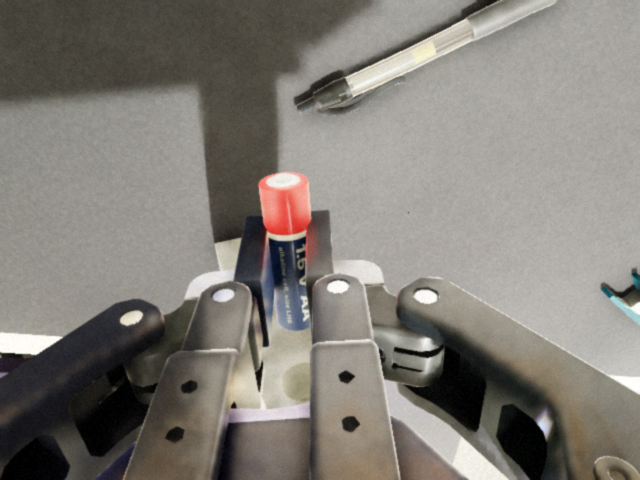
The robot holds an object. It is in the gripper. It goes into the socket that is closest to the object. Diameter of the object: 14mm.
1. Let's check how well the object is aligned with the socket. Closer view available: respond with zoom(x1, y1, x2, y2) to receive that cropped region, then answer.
zoom(130, 160, 440, 470)
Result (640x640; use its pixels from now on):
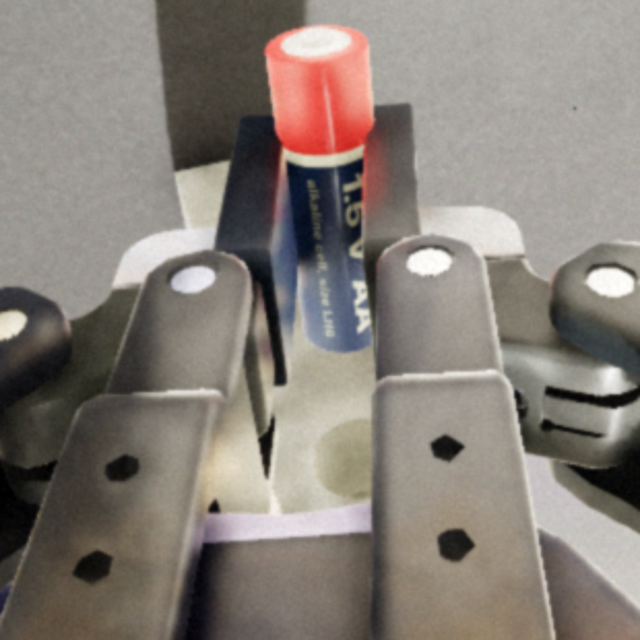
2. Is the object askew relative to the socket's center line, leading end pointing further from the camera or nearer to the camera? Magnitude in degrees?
1° nearer
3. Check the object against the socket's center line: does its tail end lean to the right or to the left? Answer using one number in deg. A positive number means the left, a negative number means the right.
0
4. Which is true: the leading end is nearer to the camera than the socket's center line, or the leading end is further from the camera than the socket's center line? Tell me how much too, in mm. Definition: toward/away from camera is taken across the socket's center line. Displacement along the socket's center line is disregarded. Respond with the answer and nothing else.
1.9 mm further
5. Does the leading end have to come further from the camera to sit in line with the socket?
no
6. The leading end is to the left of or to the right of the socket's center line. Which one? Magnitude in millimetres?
0.6 mm left
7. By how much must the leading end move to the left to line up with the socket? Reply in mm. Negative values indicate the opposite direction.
-0.6
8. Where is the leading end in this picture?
(346, 327)
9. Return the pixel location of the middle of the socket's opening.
(363, 456)
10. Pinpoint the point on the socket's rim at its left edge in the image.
(311, 463)
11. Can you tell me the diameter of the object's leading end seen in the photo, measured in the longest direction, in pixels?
87
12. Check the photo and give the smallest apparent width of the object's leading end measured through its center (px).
55
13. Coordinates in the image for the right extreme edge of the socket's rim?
(415, 450)
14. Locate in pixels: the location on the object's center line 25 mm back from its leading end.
(332, 195)
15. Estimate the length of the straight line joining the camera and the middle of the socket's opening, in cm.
17.3 cm
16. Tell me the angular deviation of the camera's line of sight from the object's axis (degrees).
51
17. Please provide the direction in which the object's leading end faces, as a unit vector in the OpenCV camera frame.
[0.06, 0.87, 0.49]
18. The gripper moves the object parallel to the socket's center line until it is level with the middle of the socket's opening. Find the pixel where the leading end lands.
(359, 448)
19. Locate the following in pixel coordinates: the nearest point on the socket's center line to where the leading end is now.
(351, 335)
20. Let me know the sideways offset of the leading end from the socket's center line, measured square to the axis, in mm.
2.0
